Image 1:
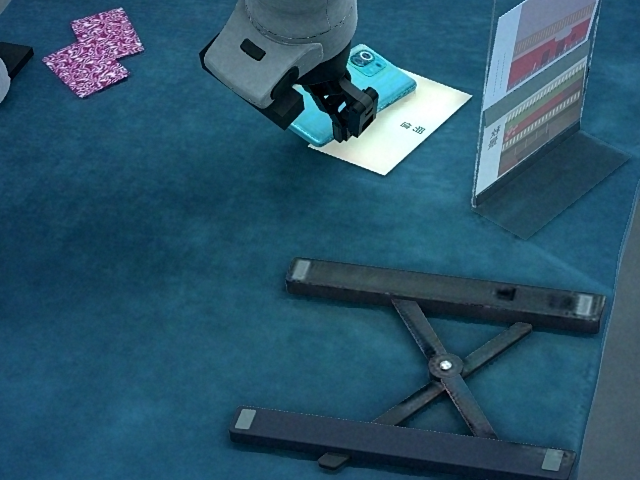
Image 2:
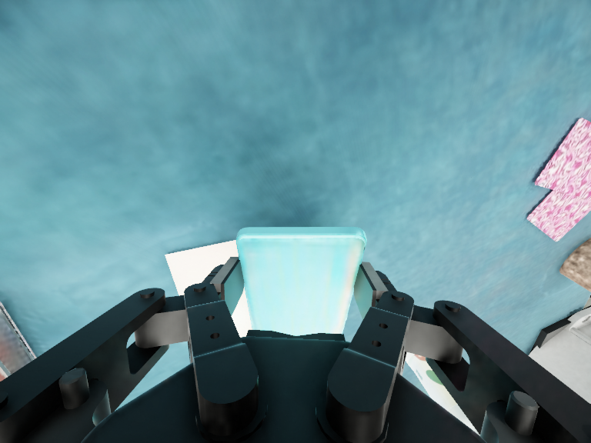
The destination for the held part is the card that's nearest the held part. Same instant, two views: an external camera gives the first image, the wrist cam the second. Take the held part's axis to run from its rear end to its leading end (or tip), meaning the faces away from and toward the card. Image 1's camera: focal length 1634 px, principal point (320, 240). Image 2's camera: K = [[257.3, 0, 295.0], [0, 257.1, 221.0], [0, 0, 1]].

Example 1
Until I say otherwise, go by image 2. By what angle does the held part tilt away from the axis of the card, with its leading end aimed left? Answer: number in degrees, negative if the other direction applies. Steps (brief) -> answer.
Leading end at (295, 305)
10 mm back along its center line: (295, 318)
If it were straight, that would be at (299, 316)
The difference has a component of 4.8 px left
At about 1.47 px/mm, that's 4.8 / 1.47 = 3.3 mm
Its rear end leans asin(3.3 / 10) = 19° that way, so its leading end points right
Answer: -19
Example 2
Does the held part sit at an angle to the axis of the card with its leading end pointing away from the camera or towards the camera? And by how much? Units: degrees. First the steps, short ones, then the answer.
If it were straight, the held part would be seen about 52° from end-on
It's seen about 61° from end-on
Its rear end leans 61 - 52 = 9° away from the camera, so its leading end points towards the camera
Answer: 9° towards
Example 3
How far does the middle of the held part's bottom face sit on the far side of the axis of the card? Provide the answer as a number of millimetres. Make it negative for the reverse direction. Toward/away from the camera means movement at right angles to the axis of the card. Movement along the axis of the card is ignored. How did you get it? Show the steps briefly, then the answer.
Image 2: leading end at (295, 305), card at (246, 309)
Image 1: leading end at (341, 98), card at (389, 119)
Let g be the gap along the axis, d the offset away from image 2's camera, and s the offset to the right in image 2
s ≈ 36.4 mm
In image 2 it looks 4.0 mm out along the axis: 0.77 g + 0.64 d - 0.07 s = 4.0
In image 1 it looks -42.6 mm across the axis (right is positive): 0.54 d - 0.84 s = -42.6
Solving: g = 27.0 mm, d = -22.3 mm
Answer: -22.3
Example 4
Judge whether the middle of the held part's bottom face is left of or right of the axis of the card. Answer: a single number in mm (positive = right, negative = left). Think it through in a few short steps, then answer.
Leading end at (295, 305), card at (246, 309)
Gap along the axis ≈ 27.0 mm
Pushed straight on, it lands at (286, 278)
Its miss has a component of 45.9 px right
Scale that way ≈ 1.26 px/mm
Offset = 45.9 / 1.26 = 36.4 mm
Answer: 36.4
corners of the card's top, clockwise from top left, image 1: (303, 144), (391, 65), (473, 94), (387, 178)
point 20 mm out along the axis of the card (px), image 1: (388, 102)
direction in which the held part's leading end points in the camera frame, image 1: [-0.28, 0.69, 0.67]
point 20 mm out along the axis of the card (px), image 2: (250, 330)
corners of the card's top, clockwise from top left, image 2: (156, 253), (300, 226), (303, 345), (205, 373)
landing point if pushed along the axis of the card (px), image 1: (343, 121)
